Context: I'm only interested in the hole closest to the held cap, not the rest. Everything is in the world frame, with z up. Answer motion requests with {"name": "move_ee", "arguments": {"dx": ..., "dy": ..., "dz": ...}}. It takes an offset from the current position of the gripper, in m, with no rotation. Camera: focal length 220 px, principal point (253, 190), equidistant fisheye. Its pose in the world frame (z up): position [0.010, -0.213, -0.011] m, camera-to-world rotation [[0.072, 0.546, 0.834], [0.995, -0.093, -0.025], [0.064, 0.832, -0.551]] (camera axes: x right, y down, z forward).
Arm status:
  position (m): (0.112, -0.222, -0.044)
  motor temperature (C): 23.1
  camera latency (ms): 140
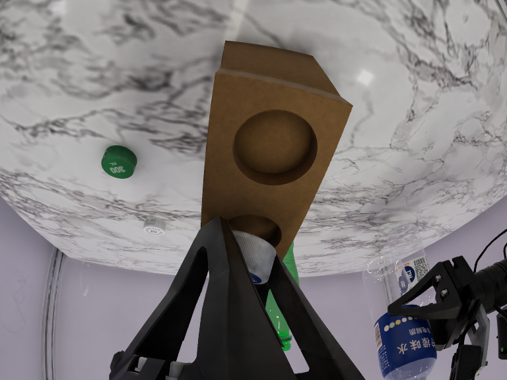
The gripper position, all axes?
(0.112, -0.222, -0.044)
